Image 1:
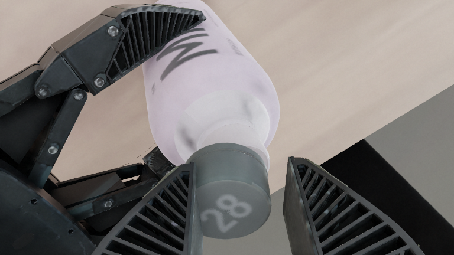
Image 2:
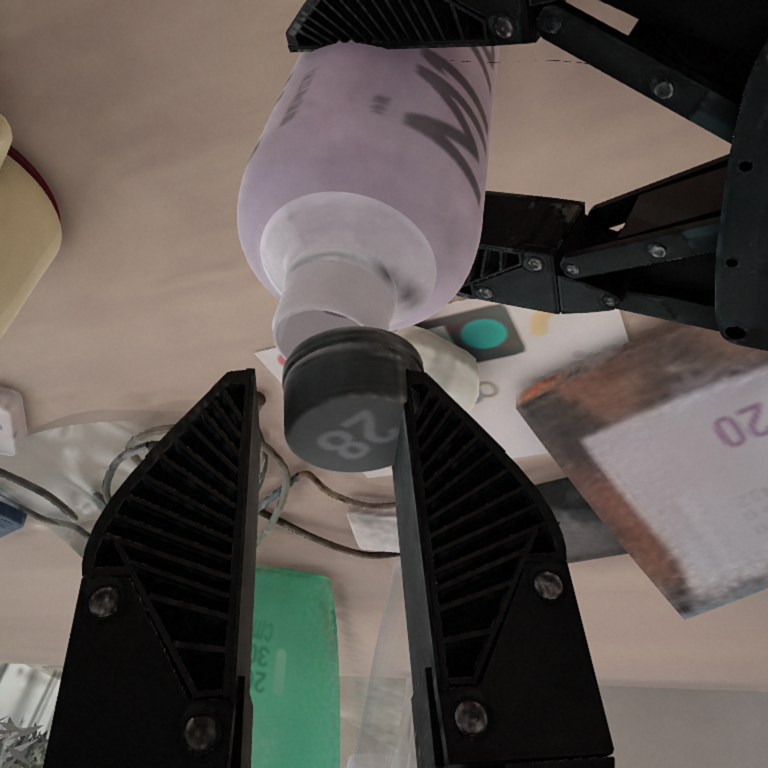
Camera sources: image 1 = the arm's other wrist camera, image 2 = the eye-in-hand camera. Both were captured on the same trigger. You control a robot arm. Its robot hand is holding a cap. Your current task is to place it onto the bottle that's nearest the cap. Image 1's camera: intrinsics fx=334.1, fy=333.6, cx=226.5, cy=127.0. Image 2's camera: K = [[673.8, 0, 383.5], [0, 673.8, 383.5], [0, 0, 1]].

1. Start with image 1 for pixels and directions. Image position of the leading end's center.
[224, 175]
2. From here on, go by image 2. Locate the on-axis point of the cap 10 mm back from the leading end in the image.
[355, 409]
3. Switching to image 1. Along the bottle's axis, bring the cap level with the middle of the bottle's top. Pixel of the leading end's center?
[222, 168]
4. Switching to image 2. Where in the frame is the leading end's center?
[353, 372]
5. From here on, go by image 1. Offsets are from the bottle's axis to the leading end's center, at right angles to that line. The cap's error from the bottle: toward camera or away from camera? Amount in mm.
Toward camera, 5 mm.
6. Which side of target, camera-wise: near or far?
Near.
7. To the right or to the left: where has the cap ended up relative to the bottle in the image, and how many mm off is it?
To the left, 6 mm
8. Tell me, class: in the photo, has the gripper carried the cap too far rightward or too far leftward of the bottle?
It has carried it too far leftward.
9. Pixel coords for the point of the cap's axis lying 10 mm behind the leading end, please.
[225, 195]
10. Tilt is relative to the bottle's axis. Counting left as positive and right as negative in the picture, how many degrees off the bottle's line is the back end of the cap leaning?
12°
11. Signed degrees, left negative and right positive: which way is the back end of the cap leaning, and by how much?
-12°
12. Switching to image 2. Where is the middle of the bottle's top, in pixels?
[326, 345]
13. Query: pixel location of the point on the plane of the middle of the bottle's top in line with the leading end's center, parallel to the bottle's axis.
[356, 359]
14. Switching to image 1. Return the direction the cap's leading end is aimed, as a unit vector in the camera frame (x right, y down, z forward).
[-0.03, -0.57, 0.82]
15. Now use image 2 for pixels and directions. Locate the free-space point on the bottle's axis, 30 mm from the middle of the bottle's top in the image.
[295, 460]
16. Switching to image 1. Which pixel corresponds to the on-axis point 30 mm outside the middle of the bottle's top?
[267, 233]
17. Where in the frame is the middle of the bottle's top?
[240, 170]
